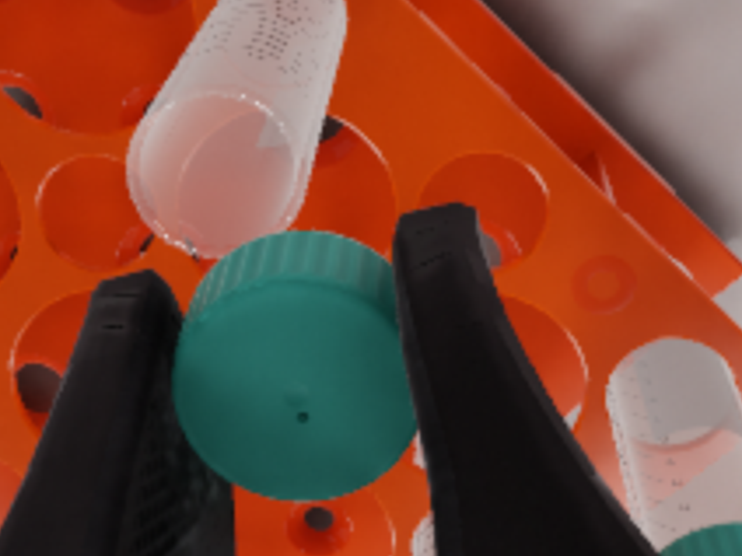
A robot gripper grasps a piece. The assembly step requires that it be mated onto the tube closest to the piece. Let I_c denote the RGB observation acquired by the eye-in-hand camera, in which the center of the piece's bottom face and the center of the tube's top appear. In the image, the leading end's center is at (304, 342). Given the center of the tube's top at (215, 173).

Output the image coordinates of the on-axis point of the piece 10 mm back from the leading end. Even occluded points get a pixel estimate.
(296, 393)

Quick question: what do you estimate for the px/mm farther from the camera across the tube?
10.5

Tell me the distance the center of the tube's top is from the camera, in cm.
13.9 cm

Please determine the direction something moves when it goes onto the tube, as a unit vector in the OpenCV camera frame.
[0.18, -0.43, 0.89]

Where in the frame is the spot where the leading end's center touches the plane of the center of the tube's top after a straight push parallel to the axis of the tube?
(312, 302)

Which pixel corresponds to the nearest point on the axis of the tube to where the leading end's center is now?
(201, 206)

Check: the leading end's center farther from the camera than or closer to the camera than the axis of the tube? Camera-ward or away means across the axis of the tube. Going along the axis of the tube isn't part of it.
farther

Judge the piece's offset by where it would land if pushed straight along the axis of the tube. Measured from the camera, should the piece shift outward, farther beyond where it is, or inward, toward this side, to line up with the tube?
Inward

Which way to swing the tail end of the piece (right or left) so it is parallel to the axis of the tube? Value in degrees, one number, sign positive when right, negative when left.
-1.1
